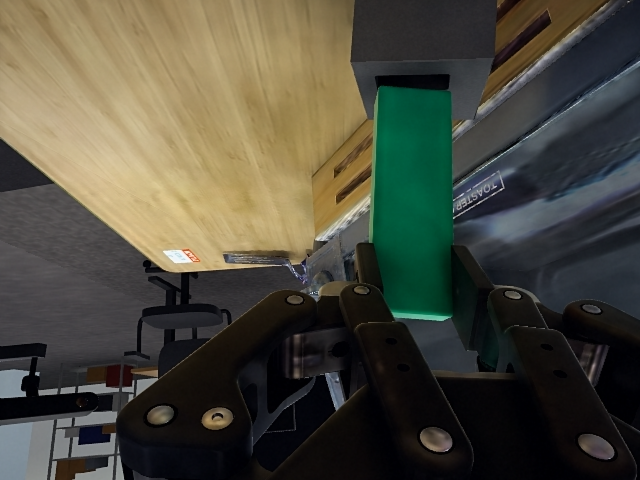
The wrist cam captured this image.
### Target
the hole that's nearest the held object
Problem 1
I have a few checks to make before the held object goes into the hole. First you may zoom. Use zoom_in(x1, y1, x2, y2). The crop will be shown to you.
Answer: zoom_in(270, 20, 640, 390)
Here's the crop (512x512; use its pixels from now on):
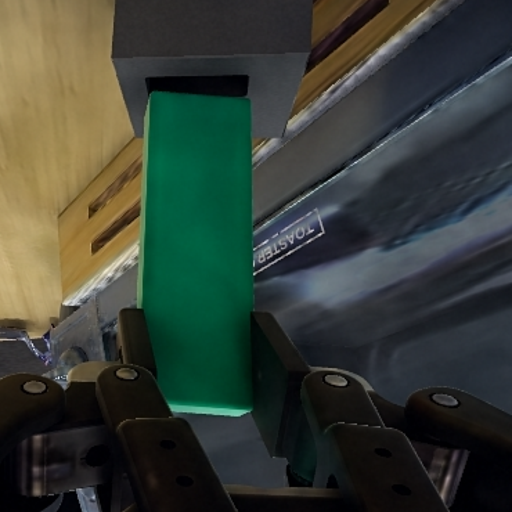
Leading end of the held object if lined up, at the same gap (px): (195, 111)
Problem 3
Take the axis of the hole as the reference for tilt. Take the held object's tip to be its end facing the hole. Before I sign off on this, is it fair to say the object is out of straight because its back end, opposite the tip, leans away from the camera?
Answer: No
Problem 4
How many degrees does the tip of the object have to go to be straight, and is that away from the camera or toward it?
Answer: 11.4°, toward the camera
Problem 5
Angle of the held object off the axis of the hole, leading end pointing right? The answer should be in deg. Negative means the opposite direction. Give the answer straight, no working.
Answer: -2.2
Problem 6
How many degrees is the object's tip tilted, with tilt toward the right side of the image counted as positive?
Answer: -2.2°
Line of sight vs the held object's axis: 56.1°
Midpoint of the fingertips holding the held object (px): (190, 342)
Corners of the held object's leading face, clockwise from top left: (150, 88), (252, 96), (238, 123), (144, 116)
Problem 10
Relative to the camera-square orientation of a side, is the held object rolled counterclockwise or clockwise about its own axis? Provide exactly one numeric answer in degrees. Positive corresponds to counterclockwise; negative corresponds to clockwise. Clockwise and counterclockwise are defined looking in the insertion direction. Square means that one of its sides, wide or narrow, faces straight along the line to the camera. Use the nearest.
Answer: -11.8
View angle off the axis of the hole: 65.9°
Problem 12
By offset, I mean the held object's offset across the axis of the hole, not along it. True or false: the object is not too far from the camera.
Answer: True
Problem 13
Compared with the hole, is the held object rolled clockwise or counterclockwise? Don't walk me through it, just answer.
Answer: Clockwise
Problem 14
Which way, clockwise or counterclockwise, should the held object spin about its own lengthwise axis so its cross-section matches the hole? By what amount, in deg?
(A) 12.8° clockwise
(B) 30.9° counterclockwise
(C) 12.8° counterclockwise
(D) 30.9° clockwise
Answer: C
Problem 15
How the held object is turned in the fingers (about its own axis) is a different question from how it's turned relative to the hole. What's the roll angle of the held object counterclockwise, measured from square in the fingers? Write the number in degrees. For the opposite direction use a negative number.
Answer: -1.6
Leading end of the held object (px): (196, 106)
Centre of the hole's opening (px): (196, 87)
